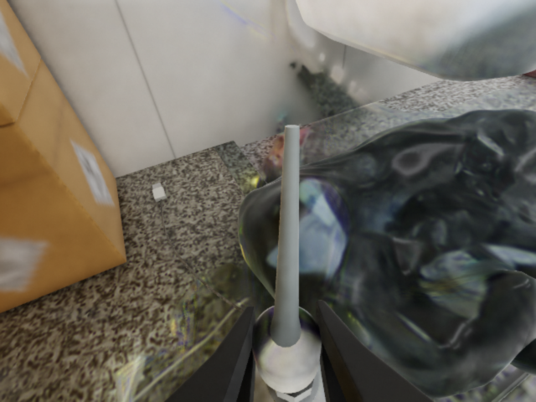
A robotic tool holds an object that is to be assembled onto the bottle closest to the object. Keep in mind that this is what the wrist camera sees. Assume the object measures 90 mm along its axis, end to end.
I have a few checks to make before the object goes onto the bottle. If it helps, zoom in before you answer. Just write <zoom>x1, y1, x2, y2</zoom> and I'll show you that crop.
<zoom>190, 232, 360, 402</zoom>
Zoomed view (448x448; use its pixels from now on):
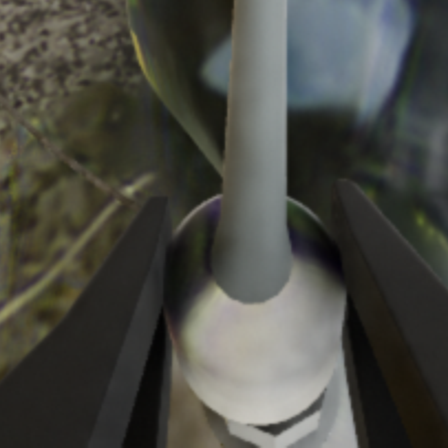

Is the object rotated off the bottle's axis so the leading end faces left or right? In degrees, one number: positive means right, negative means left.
0.1
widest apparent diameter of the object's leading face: 183 px
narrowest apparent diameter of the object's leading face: 166 px

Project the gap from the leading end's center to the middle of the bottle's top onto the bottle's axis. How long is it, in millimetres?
Hard to tell from nearly end-on: about 0 to 10 mm. A look from the side would settle it.
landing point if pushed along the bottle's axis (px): [256, 340]

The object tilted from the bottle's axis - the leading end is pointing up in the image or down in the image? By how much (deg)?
3.5° down
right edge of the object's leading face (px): [339, 324]
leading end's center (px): [255, 326]
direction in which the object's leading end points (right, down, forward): [0.07, 0.74, 0.66]
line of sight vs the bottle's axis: 13.1°
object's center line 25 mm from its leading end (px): [251, 254]
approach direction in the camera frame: [0.07, 0.70, 0.71]
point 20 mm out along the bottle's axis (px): [268, 319]

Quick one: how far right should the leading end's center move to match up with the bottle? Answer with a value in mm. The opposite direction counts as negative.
1.8

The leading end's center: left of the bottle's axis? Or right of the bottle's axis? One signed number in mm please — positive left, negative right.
1.8

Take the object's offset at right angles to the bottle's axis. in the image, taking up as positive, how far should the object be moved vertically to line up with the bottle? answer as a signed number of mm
-2.5 mm

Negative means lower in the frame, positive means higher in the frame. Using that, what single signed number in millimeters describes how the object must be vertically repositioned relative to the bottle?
-2.5 mm
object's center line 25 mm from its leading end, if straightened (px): [252, 267]
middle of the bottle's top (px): [268, 358]
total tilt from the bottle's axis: 3.5°
